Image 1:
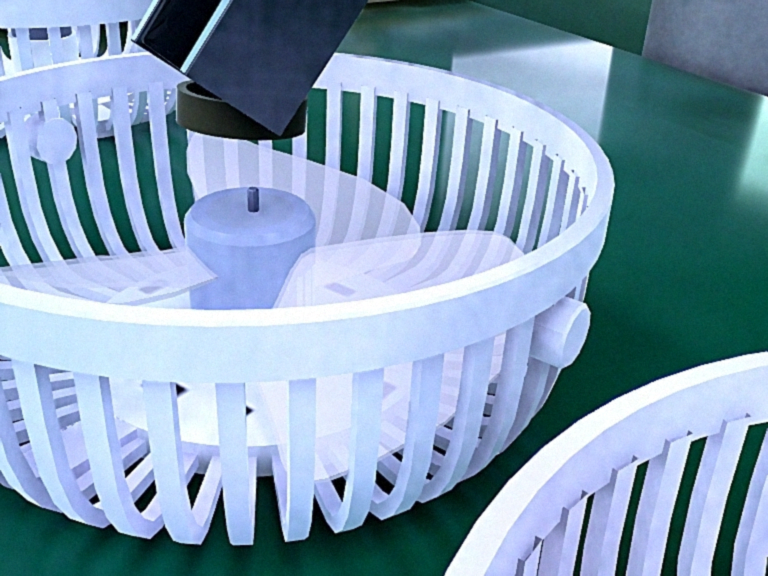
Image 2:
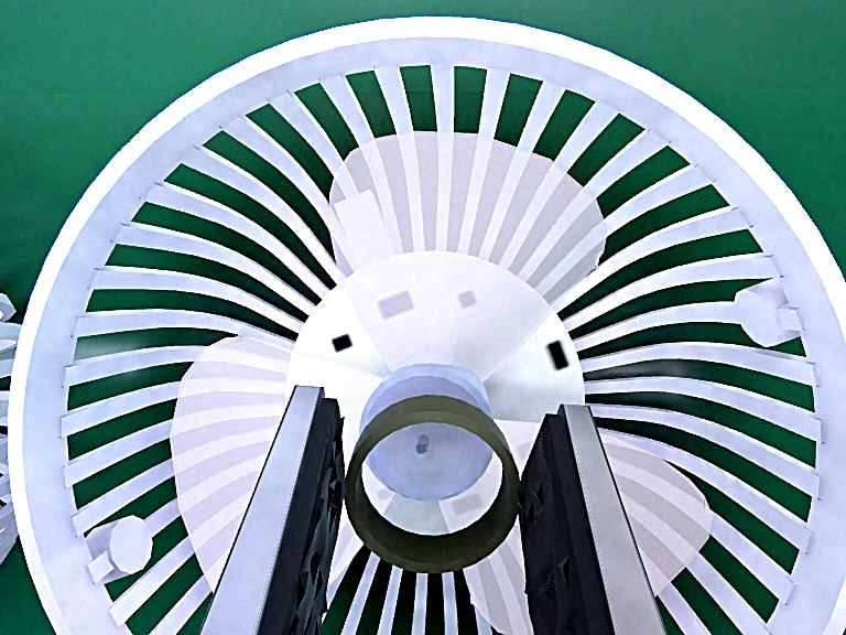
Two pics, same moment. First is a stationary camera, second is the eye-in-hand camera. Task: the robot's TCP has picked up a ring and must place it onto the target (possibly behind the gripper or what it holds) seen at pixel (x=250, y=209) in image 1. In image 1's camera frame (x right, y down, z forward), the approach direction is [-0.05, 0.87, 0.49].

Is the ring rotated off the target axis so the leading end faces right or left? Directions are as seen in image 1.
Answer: left

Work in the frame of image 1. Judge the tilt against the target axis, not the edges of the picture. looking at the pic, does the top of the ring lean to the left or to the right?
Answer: right

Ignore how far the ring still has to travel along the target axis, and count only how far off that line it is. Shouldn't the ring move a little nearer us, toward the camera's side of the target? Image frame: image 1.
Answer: Yes

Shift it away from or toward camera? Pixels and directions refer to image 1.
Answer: Toward

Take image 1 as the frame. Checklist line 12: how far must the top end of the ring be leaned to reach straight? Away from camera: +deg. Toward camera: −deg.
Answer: -6°
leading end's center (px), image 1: (241, 124)
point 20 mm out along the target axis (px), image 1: (247, 127)
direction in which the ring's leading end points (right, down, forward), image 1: [-0.11, 0.92, 0.38]
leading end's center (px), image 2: (432, 472)
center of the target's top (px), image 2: (426, 437)
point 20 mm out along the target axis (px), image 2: (418, 473)
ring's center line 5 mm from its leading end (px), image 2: (432, 487)
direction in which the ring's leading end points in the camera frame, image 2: [0.01, -0.18, 0.98]
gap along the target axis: 20 mm
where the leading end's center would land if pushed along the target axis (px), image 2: (436, 436)
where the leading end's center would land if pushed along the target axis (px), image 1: (244, 206)
